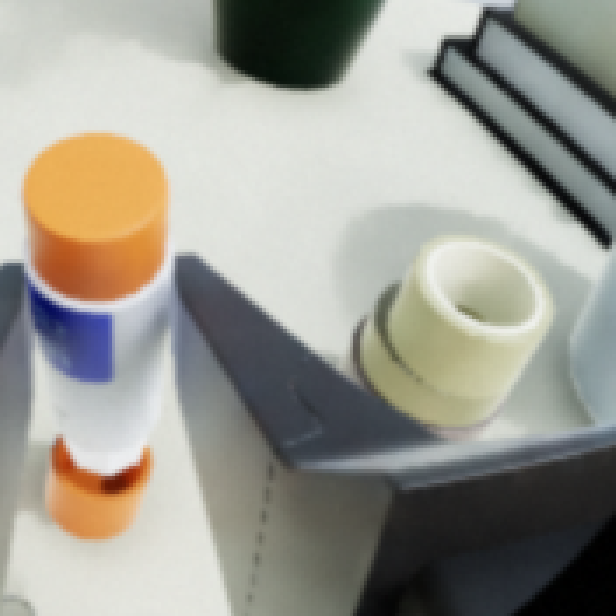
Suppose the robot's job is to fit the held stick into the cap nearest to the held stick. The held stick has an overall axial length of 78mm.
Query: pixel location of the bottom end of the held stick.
(106,437)
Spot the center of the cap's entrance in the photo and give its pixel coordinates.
(102,458)
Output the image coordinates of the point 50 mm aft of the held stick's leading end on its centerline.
(100,305)
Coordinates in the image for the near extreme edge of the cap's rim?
(94,494)
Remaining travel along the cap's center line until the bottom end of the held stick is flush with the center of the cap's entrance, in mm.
8.0 mm
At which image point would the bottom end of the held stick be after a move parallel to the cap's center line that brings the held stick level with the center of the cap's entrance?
(101,458)
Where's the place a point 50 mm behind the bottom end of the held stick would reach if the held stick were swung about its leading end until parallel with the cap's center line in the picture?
(143,256)
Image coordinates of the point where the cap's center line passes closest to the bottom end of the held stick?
(106,436)
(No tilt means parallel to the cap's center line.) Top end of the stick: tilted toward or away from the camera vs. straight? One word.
toward
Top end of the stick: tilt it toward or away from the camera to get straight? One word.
away
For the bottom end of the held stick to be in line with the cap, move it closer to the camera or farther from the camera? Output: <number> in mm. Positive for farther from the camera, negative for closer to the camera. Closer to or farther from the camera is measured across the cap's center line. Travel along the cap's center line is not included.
0.2
